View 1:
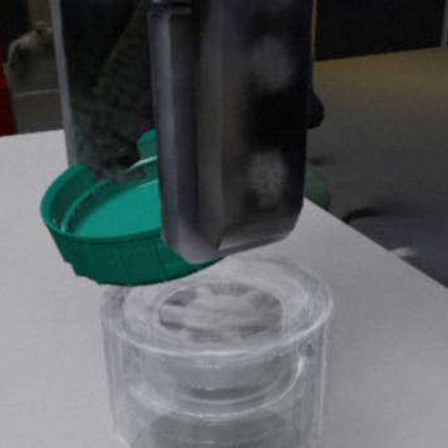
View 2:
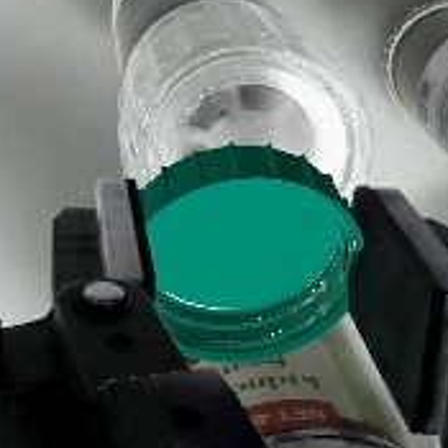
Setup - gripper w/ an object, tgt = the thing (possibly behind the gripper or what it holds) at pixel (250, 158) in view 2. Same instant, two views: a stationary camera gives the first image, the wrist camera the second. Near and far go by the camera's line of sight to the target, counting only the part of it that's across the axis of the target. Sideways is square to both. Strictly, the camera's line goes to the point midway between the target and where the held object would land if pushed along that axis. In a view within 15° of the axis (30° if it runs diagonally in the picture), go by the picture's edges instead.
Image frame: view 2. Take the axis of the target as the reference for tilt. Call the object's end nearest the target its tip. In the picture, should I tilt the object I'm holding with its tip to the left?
Yes

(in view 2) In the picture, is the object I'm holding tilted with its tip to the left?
No

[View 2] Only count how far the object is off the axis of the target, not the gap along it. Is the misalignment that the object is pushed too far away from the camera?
Yes

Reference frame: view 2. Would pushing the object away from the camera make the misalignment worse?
Yes

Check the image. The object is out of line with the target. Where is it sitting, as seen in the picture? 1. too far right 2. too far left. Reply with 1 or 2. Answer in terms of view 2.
2

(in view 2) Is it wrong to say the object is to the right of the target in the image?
Yes

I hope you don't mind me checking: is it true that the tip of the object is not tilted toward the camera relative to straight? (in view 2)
No

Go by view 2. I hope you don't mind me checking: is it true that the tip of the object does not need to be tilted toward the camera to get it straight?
Yes

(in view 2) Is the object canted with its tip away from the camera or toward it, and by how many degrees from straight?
Tip toward the camera, 14°
